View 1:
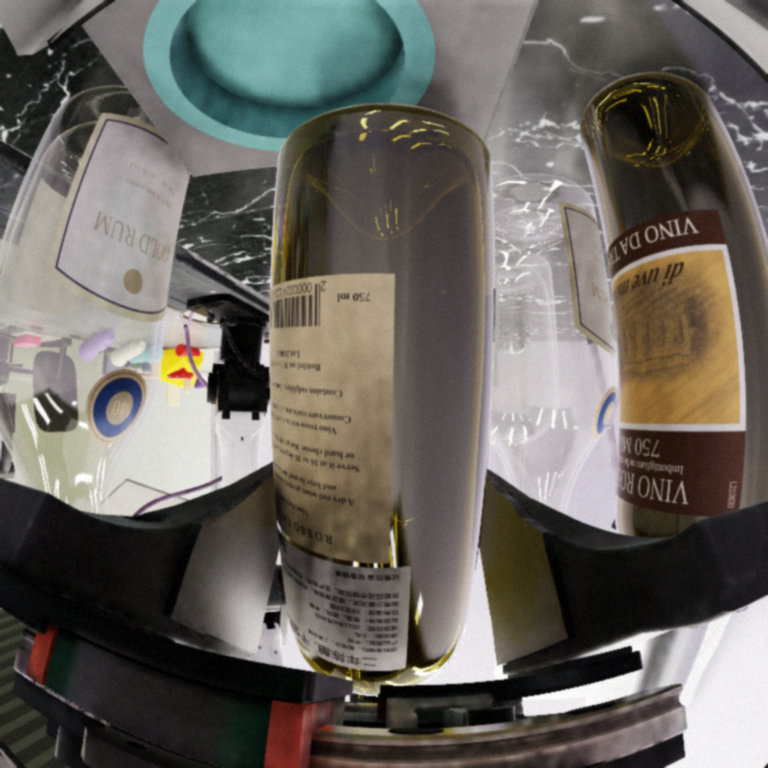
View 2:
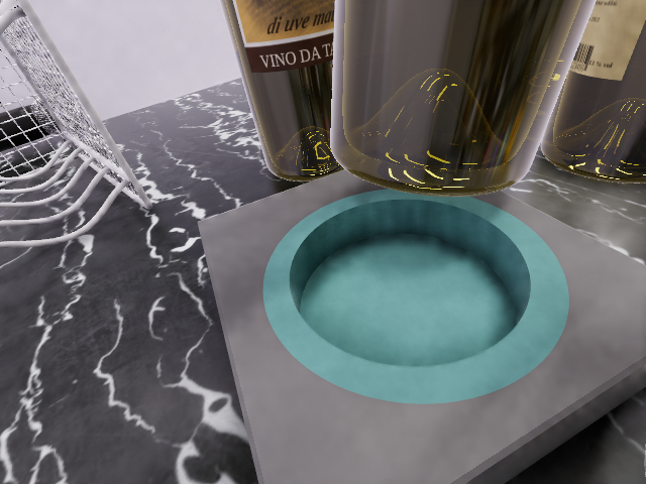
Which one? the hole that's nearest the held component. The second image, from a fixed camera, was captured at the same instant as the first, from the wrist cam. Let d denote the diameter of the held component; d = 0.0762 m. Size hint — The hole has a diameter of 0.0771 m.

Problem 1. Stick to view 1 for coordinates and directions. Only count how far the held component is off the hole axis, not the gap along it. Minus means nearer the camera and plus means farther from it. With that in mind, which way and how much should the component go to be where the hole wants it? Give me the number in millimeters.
-27.4 mm

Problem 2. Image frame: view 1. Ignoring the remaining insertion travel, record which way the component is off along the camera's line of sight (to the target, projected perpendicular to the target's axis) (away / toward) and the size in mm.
Away, 27.4 mm

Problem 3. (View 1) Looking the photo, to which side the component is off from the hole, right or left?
Right

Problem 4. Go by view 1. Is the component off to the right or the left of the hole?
It's off to the right.

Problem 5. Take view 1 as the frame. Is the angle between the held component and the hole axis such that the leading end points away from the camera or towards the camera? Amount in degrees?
Towards, 10°

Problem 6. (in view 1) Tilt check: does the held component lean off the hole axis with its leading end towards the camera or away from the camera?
Towards

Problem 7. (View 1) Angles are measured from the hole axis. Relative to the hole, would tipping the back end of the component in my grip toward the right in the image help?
No

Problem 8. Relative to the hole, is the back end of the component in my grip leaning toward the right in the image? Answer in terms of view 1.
Yes
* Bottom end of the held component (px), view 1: [384, 155]
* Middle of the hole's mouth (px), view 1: [284, 67]
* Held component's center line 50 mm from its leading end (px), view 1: [382, 285]
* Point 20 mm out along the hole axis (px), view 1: [274, 107]
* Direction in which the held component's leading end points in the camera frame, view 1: [0.02, -0.99, -0.11]
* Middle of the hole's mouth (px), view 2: [399, 261]
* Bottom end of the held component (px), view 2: [422, 159]
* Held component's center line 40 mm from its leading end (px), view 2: [444, 46]
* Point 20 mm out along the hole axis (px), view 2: [399, 213]
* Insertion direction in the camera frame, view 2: [0.15, 0.76, 0.63]
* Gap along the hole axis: 14.5 mm
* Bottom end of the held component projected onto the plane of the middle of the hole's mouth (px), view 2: [420, 189]
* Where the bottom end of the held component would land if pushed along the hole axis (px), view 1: [385, 127]

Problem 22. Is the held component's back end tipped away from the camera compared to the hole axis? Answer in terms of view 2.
Yes

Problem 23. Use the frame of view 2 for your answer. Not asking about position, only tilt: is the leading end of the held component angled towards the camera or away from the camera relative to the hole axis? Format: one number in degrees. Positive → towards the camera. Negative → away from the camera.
7
